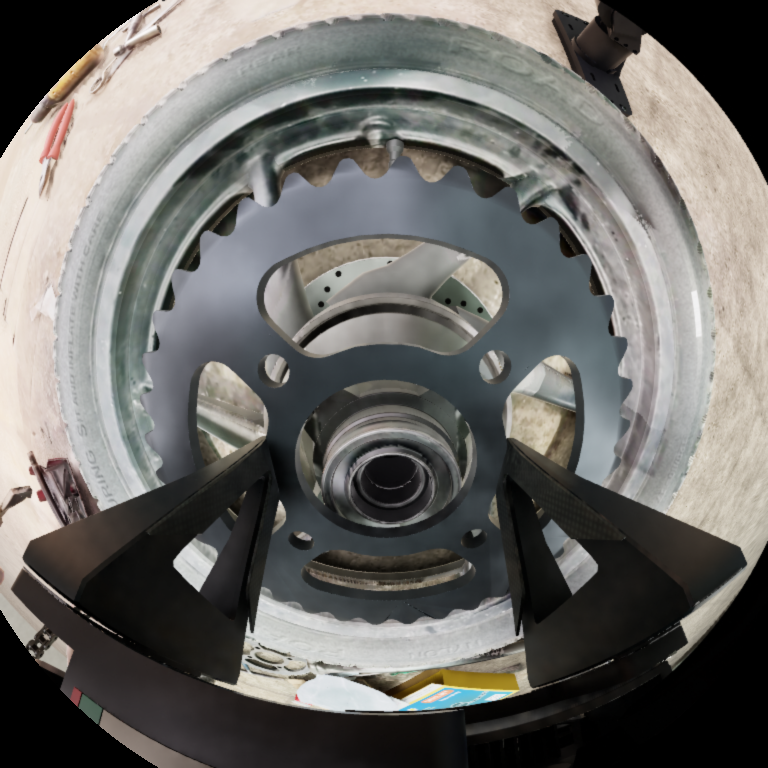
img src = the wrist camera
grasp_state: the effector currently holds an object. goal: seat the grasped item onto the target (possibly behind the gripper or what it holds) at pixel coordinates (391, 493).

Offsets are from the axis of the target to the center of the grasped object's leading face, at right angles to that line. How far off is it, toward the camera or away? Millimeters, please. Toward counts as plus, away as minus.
+18.5 mm
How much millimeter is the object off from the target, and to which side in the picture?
1.6 mm to the left
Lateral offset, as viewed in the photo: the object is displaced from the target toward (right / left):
Left
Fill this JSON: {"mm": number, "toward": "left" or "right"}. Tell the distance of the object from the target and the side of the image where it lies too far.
{"mm": 1.6, "toward": "left"}
